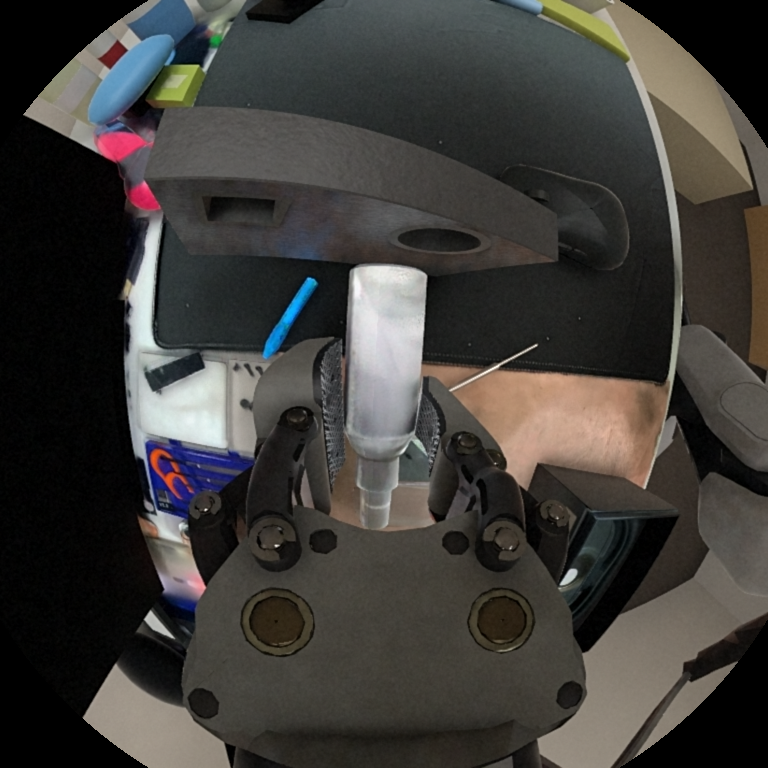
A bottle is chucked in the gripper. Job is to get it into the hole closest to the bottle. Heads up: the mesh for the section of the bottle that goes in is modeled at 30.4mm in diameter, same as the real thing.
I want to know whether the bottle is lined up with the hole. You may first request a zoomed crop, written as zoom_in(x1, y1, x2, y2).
zoom_in(190, 180, 580, 570)
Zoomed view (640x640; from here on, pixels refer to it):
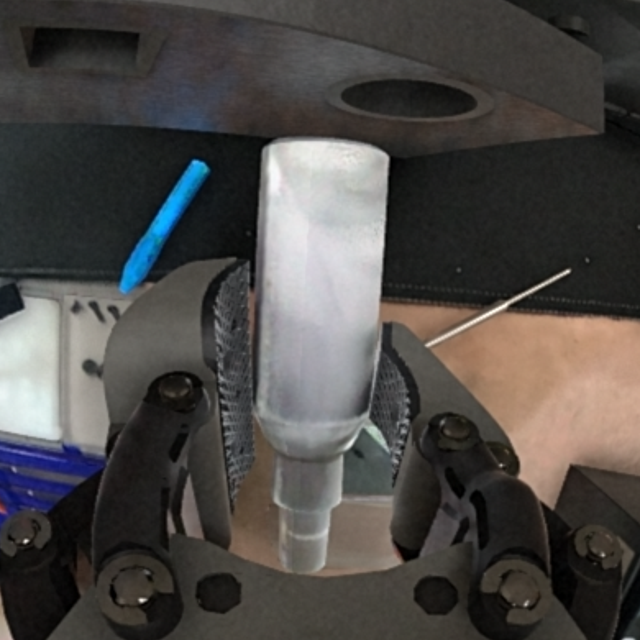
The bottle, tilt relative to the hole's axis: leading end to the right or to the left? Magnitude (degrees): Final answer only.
0°
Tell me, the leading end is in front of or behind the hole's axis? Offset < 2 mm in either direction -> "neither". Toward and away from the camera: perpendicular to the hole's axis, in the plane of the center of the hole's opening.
Behind
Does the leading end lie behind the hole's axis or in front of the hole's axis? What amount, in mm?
5.9 mm behind
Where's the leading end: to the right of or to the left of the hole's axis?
Left
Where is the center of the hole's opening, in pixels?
(408, 100)
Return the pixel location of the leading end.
(325, 144)
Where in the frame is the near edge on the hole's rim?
(416, 79)
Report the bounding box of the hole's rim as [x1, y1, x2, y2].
[340, 79, 477, 118]
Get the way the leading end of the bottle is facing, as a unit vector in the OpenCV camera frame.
[0.06, -0.98, -0.18]
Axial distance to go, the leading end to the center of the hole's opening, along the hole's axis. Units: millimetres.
10.8 mm
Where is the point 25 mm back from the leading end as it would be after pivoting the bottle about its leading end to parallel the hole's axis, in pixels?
(319, 245)
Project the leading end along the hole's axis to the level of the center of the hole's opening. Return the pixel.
(327, 102)
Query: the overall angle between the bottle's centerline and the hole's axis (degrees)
0
